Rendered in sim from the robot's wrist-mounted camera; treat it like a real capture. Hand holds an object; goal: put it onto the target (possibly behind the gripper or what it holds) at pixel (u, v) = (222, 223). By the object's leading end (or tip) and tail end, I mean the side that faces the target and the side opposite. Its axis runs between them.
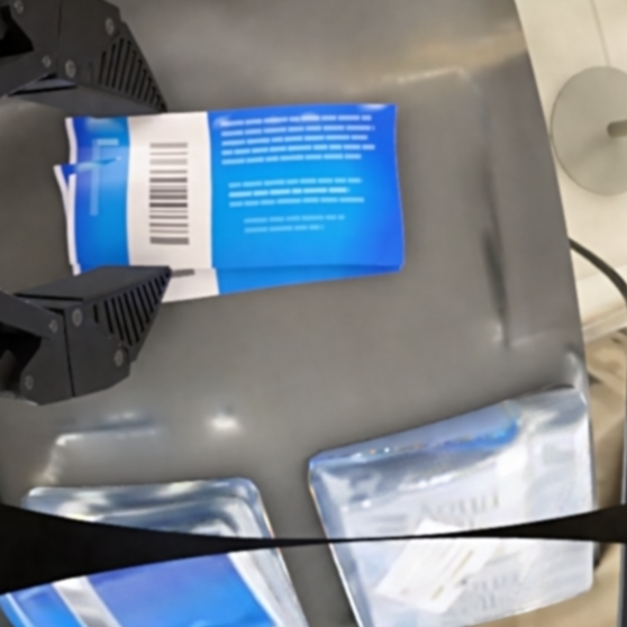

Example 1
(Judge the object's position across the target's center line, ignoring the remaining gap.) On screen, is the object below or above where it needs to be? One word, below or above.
above
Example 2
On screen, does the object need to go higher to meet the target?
No
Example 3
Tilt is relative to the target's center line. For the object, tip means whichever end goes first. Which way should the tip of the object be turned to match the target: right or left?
Left
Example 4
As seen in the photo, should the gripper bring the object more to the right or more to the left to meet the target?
It should bring it more to the left.
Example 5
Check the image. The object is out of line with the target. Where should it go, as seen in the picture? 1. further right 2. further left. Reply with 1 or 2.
2
